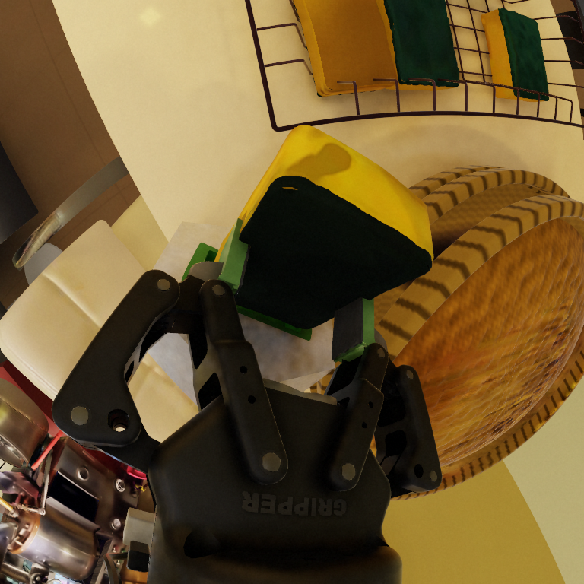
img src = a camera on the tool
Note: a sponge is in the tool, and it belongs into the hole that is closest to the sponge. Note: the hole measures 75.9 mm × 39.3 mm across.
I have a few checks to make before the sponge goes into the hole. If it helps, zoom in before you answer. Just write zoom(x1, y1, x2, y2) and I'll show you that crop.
zoom(120, 130, 400, 410)
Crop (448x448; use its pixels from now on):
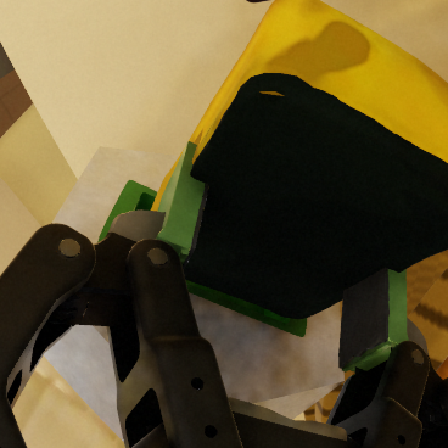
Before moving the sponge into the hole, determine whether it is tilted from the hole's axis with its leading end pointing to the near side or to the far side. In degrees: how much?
far side, 20 degrees
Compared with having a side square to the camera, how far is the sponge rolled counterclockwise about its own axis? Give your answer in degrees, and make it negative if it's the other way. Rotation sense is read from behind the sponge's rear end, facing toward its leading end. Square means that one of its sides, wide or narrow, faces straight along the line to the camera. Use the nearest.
+28
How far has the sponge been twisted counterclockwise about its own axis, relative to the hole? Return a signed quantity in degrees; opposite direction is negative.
+2
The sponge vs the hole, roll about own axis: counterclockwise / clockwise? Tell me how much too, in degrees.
counterclockwise, 2 degrees
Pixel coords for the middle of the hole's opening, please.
(213,256)
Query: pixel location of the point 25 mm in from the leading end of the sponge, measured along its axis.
(255,229)
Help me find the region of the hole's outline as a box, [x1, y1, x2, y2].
[115, 190, 292, 325]
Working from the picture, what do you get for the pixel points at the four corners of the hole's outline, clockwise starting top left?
(141,190), (292,260), (291,325), (115,252)
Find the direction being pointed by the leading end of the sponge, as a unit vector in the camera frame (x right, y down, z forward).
[-0.46, 0.34, 0.82]
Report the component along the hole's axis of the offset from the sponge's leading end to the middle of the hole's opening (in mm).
6.2 mm
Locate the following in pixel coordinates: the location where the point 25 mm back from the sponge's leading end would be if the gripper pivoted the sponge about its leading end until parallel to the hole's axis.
(259,211)
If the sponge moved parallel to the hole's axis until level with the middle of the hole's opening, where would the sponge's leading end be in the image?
(222,263)
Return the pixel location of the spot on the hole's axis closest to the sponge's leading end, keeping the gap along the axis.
(219,246)
